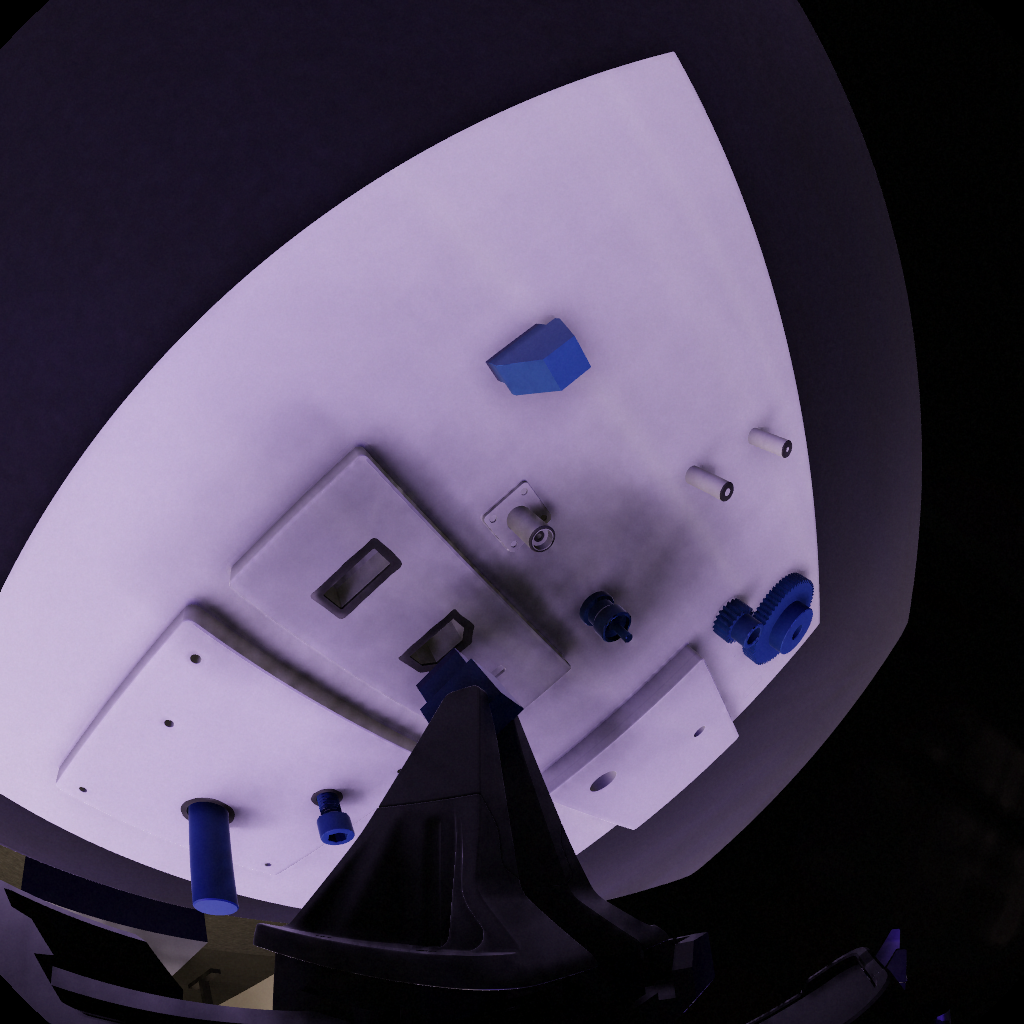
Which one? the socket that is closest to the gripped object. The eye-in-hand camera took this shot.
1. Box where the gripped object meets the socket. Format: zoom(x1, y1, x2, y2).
zoom(370, 600, 510, 740)
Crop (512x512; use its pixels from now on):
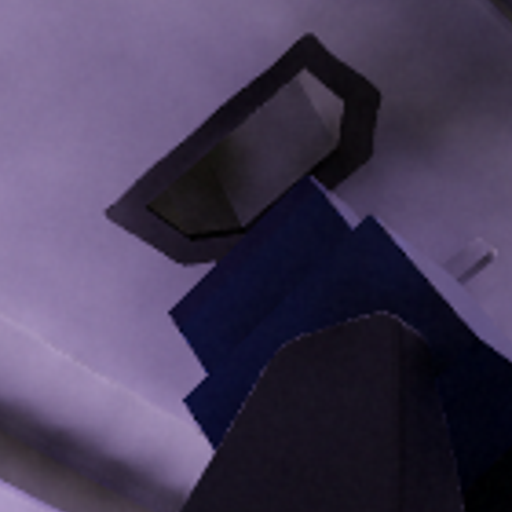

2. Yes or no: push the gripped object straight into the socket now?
No. Tilt the gripped object's rear end 6 deg left and 2 deg away from the camera, pivoting on its leading end. Shift the gripped object 0.0034 m right and 0.0025 m toward the camera. Then slide it straight in.

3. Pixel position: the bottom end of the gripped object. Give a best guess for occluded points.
(266, 265)

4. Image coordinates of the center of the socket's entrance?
(259, 165)

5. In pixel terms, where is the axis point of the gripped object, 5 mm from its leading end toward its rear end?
(291, 299)

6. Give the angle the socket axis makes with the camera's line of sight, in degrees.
43 deg

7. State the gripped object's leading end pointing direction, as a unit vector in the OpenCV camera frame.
[-0.52, -0.31, 0.80]

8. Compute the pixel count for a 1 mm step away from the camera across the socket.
8.5

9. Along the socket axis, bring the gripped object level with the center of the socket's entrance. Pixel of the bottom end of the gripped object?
(234, 201)

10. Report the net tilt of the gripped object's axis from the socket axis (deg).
7 deg
